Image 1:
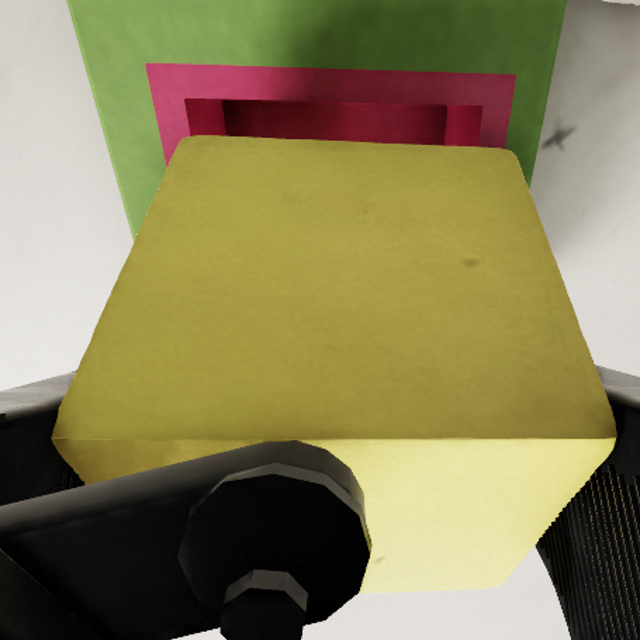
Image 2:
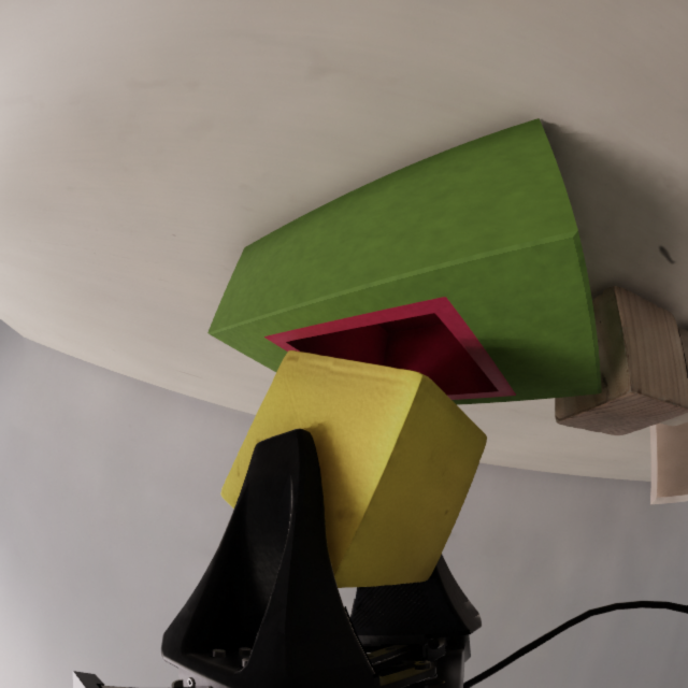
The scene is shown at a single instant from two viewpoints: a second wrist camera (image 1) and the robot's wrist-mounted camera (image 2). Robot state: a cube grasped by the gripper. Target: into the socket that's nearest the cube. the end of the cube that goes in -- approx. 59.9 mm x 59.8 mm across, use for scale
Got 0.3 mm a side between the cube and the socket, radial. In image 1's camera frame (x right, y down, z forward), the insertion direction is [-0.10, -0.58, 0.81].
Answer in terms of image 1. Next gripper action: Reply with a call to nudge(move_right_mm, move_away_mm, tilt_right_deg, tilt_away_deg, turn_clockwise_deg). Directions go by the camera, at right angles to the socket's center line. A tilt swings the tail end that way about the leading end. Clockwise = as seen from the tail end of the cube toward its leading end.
nudge(-2.0, -1.9, 3, -14, -1)
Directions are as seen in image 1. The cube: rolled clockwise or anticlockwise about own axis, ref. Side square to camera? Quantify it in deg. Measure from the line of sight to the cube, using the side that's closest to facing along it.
0°
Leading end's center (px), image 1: (350, 266)
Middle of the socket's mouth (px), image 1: (340, 239)
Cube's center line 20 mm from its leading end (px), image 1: (349, 334)
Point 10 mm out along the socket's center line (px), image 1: (341, 259)
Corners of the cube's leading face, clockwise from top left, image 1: (179, 133), (514, 147), (460, 352), (235, 350)
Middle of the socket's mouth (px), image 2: (397, 368)
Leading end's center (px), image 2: (392, 395)
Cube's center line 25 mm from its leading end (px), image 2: (365, 458)
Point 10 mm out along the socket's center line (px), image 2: (393, 393)
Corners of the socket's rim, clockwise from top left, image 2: (285, 342), (434, 312), (499, 391), (376, 399)
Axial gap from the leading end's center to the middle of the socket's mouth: 10.0 mm
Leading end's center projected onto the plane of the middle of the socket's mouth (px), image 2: (396, 370)
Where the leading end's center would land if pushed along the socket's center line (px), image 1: (349, 246)
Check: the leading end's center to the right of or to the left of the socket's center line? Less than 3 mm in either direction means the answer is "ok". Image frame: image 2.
ok
